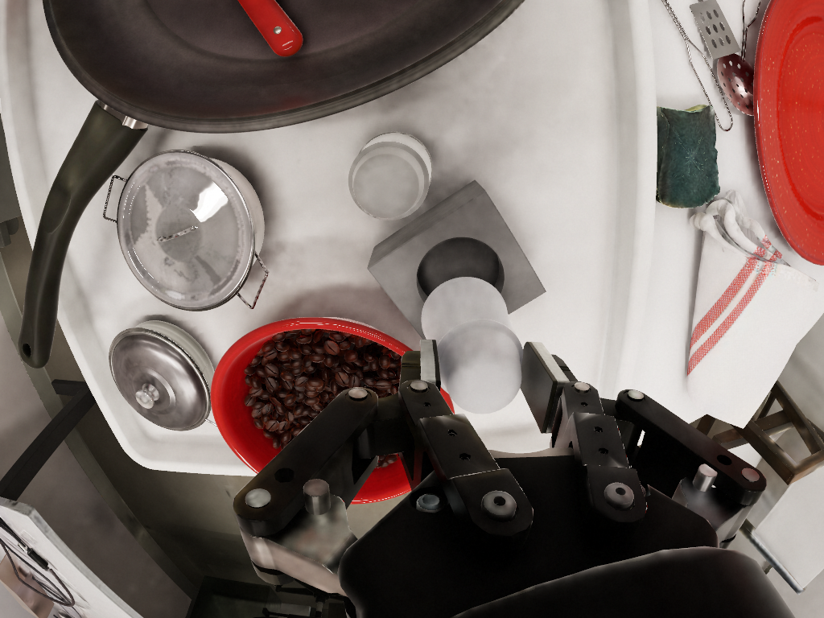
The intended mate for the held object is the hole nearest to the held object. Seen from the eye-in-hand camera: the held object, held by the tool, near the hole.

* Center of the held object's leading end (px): [464, 318]
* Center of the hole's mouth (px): [460, 279]
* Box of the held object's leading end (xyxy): [421, 276, 506, 356]
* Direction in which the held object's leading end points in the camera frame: [-0.01, -0.35, 0.94]
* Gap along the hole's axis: 0.0137 m
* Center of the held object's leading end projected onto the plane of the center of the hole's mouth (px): [461, 307]

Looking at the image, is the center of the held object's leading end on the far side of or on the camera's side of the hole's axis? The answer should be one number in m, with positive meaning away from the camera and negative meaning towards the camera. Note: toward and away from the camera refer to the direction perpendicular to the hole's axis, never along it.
0.0161

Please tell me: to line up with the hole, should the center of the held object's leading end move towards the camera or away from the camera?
Towards

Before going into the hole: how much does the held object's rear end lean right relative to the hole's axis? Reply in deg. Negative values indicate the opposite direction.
2

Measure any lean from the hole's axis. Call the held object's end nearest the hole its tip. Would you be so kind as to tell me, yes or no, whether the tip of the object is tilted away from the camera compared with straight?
Yes

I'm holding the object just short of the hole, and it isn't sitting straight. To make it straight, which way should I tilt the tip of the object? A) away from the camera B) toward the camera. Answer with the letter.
B
